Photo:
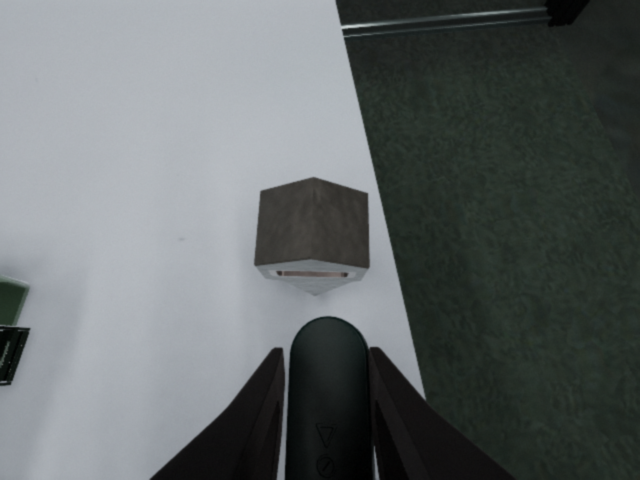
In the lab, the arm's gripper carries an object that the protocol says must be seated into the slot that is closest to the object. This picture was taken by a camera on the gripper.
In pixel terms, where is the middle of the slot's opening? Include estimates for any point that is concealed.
(312, 274)

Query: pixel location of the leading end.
(329, 317)

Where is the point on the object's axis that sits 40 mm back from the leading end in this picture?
(329, 451)

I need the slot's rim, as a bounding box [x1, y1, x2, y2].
[275, 270, 349, 277]

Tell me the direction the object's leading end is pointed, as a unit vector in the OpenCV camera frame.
[0.01, -0.94, 0.33]

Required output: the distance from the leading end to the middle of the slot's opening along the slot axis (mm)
16.1 mm

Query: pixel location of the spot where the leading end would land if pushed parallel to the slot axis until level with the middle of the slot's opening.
(330, 271)

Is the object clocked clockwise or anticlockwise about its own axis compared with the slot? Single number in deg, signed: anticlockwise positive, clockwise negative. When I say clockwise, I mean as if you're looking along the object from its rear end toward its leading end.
15

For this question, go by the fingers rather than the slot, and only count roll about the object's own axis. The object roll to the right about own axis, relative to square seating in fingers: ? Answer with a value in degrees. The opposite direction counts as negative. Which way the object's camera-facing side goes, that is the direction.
-15

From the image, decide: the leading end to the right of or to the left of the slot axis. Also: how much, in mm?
right, 6.6 mm

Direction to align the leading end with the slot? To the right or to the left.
left

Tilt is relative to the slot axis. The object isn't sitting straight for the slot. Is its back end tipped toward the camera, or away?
Toward

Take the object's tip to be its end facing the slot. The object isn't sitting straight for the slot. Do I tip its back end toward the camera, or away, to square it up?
Away

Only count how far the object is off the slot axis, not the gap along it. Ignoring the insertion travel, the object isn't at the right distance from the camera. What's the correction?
Move it farther from the camera.
